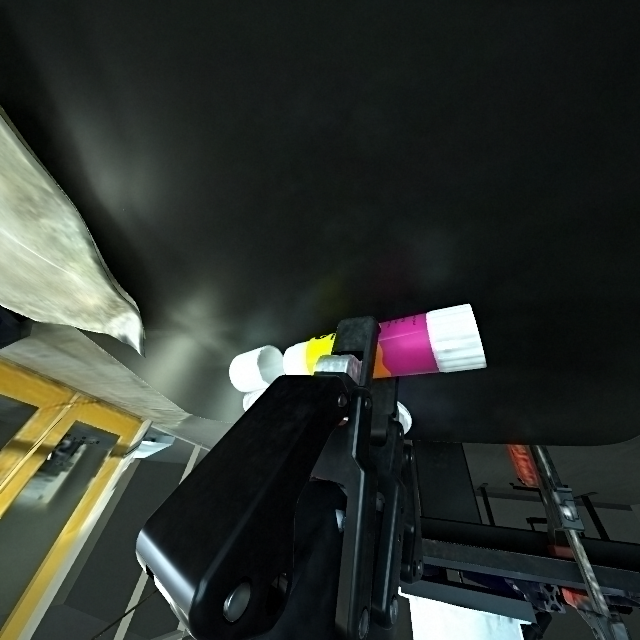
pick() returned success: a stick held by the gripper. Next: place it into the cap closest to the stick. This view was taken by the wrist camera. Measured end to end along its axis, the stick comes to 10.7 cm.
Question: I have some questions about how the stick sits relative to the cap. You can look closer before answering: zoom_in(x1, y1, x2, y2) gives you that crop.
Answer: zoom_in(160, 240, 410, 490)
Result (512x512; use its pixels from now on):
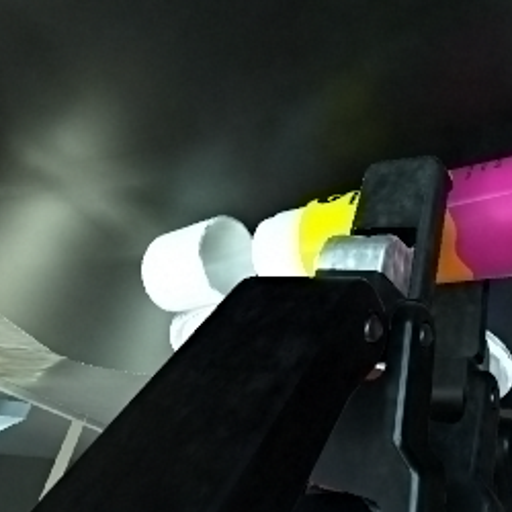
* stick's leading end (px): (274, 253)
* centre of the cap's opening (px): (230, 257)
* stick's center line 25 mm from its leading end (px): (338, 243)
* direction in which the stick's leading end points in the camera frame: [-0.83, 0.22, 0.51]
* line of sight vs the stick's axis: 51°
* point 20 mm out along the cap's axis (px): (274, 245)
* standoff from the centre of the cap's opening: 19.8 mm
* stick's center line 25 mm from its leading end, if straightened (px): (337, 237)
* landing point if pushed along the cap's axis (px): (231, 264)
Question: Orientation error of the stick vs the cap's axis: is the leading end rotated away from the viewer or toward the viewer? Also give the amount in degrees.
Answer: 1° away
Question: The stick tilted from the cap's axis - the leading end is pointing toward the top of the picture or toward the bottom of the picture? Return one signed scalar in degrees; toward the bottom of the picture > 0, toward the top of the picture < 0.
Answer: -4
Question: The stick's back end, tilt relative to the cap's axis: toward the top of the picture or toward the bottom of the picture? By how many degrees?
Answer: 4° down
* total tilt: 4°
